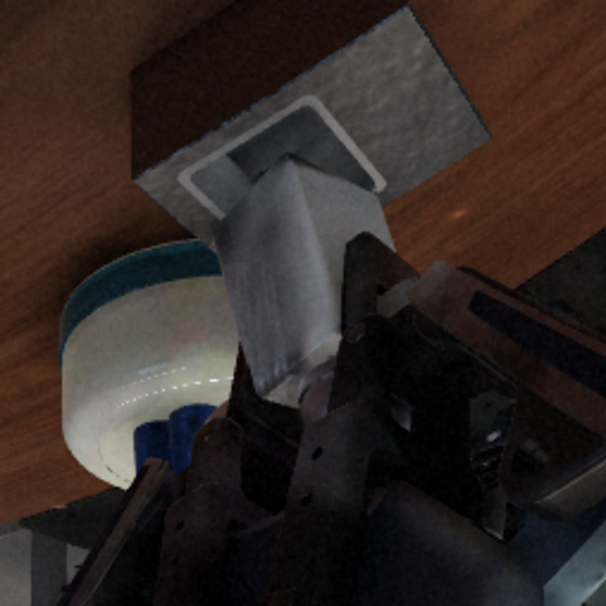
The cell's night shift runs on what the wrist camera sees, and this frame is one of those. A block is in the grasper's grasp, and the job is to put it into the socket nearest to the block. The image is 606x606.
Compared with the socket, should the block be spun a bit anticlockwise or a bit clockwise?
clockwise

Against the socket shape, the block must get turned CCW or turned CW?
CW

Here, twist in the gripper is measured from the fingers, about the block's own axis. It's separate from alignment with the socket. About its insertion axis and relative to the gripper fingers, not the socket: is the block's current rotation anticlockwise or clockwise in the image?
anticlockwise

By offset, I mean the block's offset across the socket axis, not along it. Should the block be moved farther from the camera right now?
No
